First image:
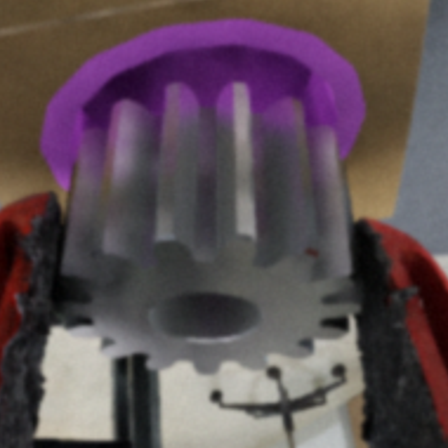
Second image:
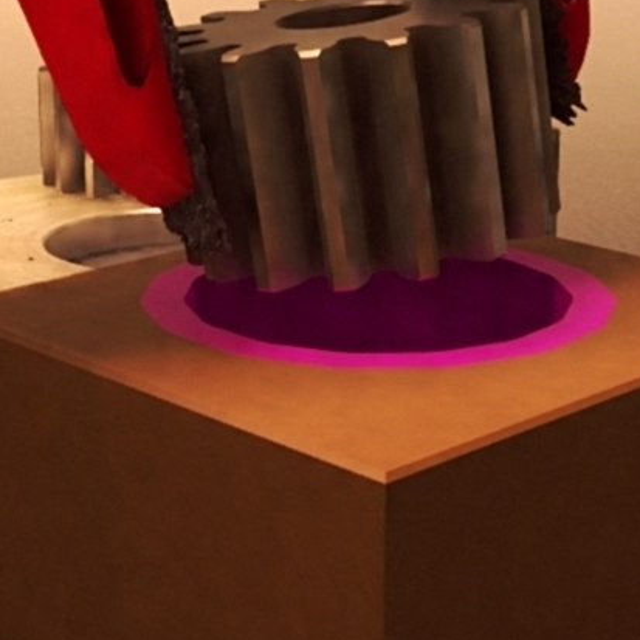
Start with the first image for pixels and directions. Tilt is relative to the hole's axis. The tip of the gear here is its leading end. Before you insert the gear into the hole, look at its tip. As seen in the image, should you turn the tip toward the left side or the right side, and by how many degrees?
The left side, 7 degrees
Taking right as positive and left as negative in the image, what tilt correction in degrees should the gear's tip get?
-7°
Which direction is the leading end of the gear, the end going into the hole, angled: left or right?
right
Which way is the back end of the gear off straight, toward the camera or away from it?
Toward the camera, by 4°.
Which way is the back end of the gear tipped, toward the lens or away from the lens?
Toward the lens
